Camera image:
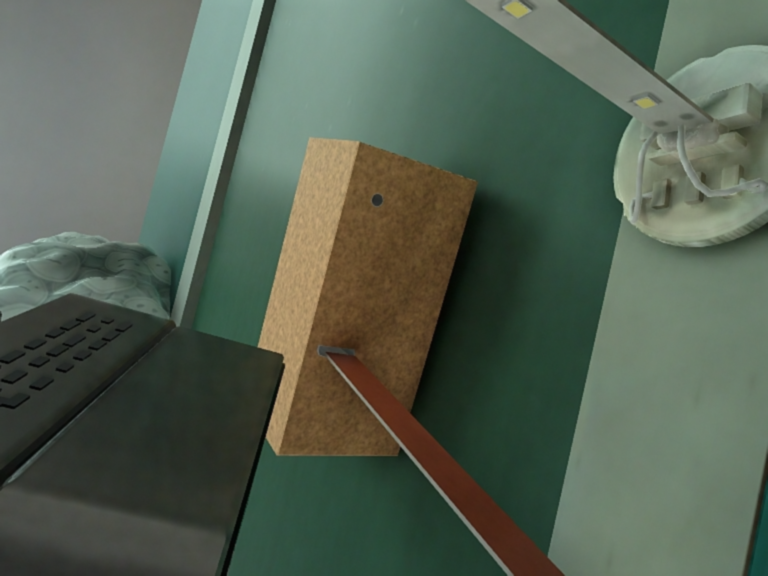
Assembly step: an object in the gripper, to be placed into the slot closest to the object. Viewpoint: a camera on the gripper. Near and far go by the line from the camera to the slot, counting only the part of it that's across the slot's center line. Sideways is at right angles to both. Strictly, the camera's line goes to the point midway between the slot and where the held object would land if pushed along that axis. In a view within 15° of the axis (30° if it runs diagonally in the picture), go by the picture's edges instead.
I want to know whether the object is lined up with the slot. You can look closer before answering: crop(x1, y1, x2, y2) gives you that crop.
crop(310, 310, 430, 430)
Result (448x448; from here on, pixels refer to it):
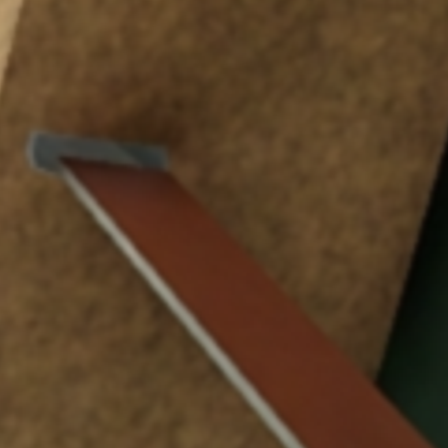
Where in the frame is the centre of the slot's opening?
(97, 161)
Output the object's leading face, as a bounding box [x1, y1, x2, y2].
[52, 154, 167, 179]
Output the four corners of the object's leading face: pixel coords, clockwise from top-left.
(55, 154), (167, 169), (164, 179), (52, 165)
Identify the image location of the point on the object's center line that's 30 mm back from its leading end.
(261, 342)
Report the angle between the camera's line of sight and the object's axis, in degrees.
32°
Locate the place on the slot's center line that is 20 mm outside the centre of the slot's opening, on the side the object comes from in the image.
(207, 259)
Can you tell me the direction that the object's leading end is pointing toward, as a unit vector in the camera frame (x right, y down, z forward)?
[-0.41, -0.29, 0.86]
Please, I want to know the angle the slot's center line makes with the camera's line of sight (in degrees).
32°
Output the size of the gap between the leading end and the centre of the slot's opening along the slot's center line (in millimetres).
1.0 mm
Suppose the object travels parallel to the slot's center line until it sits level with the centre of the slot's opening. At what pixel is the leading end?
(105, 162)
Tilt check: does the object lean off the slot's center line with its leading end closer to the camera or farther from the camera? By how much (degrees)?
Farther, 1°
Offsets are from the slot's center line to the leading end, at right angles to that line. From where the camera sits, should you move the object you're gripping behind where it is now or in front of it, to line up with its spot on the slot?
In front
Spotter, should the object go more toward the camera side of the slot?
Yes
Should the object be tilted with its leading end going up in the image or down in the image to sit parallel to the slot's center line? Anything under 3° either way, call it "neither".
Down
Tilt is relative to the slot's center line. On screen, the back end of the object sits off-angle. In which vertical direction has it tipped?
Down
